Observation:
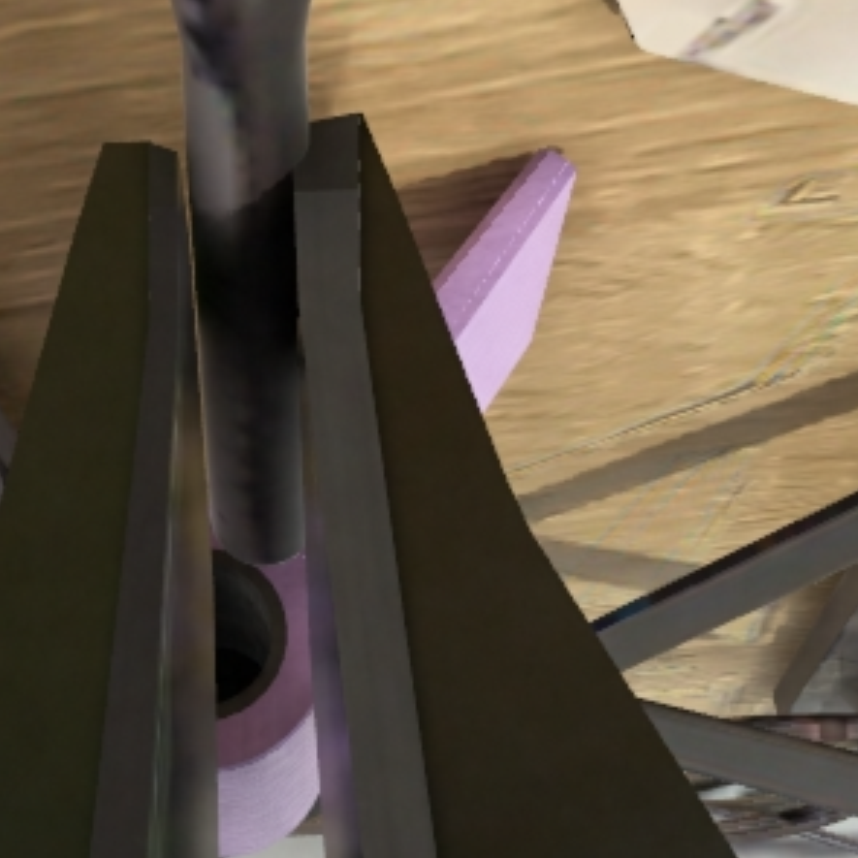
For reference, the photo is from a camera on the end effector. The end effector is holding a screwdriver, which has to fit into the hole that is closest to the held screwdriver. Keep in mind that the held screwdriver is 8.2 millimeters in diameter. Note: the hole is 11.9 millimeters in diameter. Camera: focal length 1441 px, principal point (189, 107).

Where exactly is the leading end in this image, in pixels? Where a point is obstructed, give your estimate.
(263, 525)

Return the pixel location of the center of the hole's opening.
(202, 631)

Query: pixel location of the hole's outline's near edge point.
(210, 704)

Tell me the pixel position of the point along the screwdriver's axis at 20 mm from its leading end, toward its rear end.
(257, 364)

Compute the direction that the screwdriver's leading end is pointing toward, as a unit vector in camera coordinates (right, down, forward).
[0.06, 0.75, 0.66]

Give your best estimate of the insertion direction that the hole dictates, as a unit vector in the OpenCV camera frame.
[0.07, 0.59, 0.80]

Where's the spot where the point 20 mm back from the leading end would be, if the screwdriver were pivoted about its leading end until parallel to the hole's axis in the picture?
(256, 418)

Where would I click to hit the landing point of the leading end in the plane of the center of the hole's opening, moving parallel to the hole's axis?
(267, 585)

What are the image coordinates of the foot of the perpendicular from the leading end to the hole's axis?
(191, 575)

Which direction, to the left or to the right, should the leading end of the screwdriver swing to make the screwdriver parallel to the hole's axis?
Right

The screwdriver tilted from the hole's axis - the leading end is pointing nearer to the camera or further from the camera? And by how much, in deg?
12° nearer

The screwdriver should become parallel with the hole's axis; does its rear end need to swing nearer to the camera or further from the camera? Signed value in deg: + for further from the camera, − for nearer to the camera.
-12

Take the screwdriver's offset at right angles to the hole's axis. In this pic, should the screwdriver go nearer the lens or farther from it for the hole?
Nearer
